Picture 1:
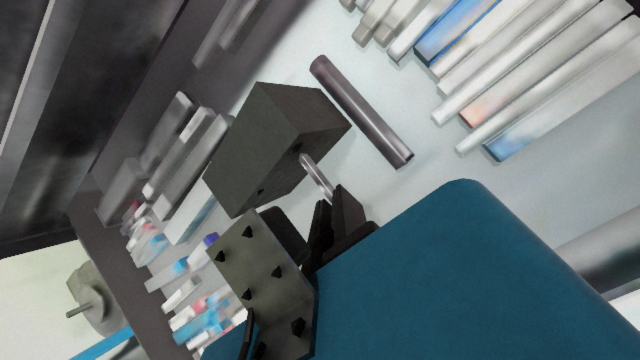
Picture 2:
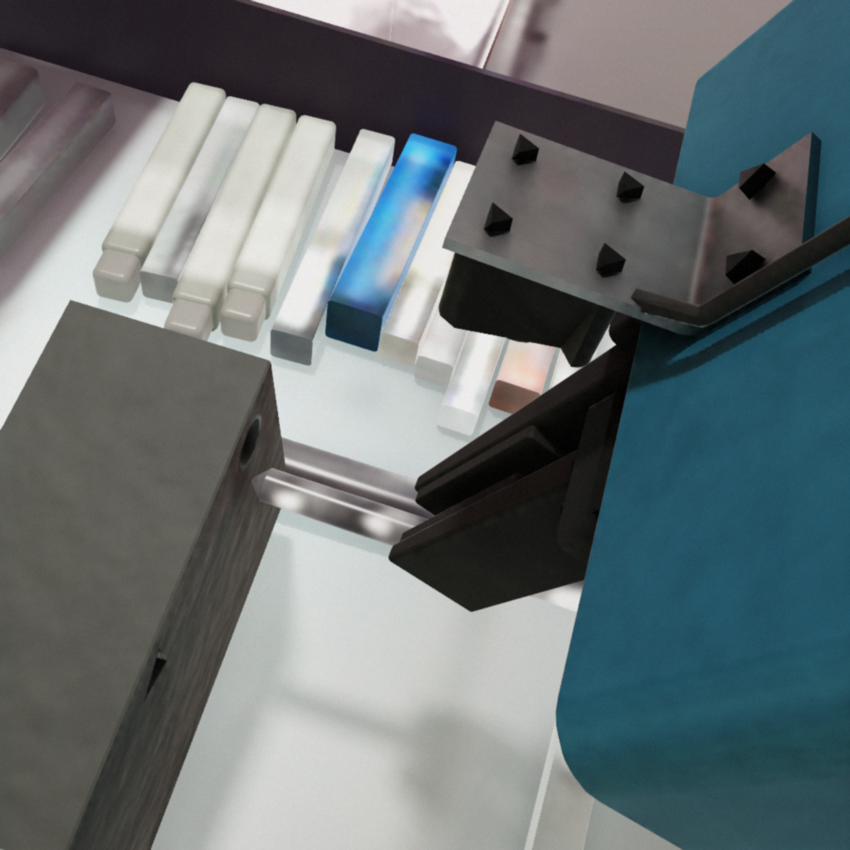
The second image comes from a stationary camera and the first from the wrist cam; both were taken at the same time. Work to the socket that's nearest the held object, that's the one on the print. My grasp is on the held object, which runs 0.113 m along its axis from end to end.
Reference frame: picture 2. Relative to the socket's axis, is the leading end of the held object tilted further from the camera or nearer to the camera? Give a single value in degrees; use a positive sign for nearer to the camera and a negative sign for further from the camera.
-1
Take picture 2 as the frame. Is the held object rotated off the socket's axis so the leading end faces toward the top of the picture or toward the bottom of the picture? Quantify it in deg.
up, 1°
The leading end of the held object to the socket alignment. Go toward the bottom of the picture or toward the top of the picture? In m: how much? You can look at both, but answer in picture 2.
up, 0.0078 m
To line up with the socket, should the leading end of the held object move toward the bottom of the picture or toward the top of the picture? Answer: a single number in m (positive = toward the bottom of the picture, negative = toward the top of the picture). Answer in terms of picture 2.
-0.0078
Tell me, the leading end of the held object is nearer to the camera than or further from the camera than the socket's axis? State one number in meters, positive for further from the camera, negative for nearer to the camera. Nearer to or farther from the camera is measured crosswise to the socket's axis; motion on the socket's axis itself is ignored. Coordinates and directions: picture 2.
0.0058
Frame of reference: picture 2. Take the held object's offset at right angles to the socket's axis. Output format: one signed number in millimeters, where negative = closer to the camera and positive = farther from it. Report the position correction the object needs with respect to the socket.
-5.8
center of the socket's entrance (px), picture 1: [296, 148]
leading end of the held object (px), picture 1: [300, 153]
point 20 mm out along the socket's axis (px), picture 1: [314, 170]
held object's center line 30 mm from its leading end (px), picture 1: [325, 186]
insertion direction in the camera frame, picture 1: [-0.62, -0.77, 0.17]
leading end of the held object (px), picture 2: [252, 479]
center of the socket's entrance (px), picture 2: [250, 442]
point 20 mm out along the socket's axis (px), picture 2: [335, 469]
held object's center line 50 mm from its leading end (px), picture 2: [461, 549]
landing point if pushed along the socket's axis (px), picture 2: [244, 477]
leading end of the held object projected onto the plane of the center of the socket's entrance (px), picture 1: [298, 151]
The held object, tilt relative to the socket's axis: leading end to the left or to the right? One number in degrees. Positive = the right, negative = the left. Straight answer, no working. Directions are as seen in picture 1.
1
